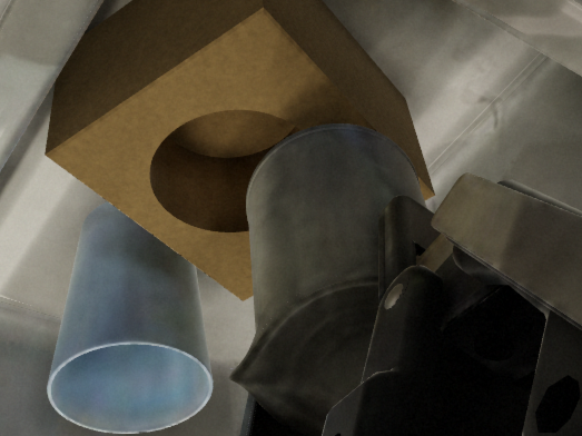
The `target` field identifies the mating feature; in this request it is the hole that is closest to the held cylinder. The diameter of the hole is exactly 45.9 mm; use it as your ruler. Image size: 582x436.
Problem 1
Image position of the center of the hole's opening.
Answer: [235, 175]
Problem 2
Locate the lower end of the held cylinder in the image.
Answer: [333, 200]
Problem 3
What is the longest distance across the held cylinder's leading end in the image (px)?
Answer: 174
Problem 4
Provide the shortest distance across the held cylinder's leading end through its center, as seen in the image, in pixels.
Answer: 146
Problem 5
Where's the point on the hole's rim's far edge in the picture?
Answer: [245, 231]
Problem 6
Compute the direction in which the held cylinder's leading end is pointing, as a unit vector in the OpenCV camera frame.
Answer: [-0.10, -0.49, 0.86]
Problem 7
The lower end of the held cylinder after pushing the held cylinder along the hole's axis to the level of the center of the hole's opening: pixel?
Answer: [321, 139]
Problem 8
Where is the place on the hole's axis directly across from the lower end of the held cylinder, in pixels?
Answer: [240, 237]
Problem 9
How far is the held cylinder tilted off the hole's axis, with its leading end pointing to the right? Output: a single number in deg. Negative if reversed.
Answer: +1
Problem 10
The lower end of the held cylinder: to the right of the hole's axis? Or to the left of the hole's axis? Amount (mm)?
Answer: 24 mm right
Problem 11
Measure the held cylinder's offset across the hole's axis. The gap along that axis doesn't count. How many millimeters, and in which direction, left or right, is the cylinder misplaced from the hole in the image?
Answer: 24 mm, right
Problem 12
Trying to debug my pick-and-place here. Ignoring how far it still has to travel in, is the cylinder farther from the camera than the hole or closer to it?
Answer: Closer
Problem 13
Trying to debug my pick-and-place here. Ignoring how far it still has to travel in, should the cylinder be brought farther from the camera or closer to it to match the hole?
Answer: Farther
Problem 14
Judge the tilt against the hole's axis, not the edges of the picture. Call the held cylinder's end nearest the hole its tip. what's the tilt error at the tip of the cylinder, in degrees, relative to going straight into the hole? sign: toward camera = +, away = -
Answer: -14°
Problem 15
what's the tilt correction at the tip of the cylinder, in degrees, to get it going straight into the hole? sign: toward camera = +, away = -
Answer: +14°
